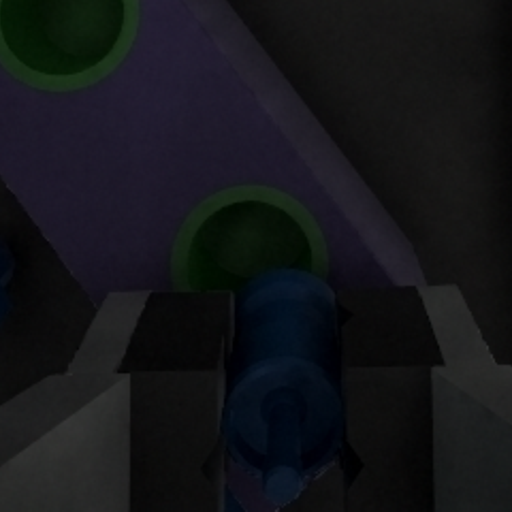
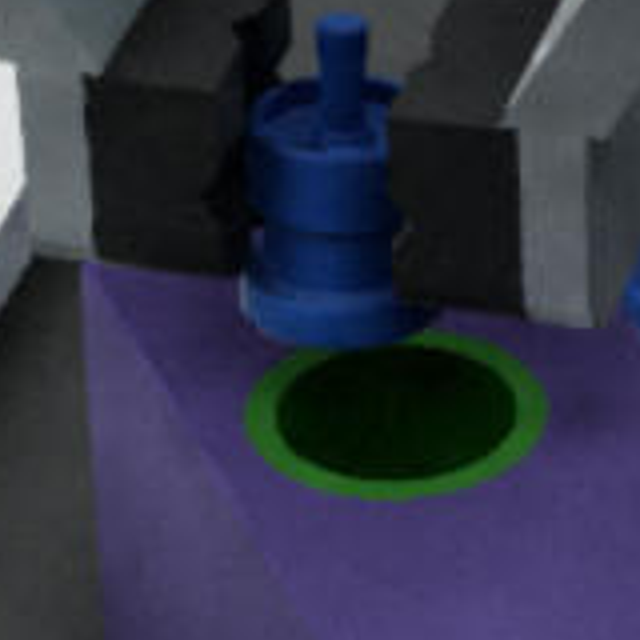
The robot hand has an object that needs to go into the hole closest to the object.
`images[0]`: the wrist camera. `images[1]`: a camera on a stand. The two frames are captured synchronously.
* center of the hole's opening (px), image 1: (249, 265)
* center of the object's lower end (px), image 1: (285, 322)
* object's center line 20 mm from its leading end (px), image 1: (282, 464)
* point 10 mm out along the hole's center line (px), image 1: (243, 306)
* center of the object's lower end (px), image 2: (344, 304)
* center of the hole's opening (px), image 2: (396, 412)
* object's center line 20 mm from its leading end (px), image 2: (341, 51)
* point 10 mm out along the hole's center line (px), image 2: (391, 294)
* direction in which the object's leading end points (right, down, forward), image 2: [0.00, 0.89, 0.46]
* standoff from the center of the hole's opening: 5 mm
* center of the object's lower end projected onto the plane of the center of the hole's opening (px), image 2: (346, 368)
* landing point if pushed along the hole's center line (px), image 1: (286, 298)
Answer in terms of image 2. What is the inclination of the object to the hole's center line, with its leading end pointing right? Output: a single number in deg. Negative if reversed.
-1.7
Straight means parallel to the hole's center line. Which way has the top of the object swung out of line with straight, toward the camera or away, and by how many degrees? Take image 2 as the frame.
Away from the camera, 5.3°
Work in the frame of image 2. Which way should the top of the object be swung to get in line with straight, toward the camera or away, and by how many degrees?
Toward the camera, 5.3°
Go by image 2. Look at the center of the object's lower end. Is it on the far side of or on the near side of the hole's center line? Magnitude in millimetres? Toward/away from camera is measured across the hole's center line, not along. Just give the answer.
far side, 6 mm
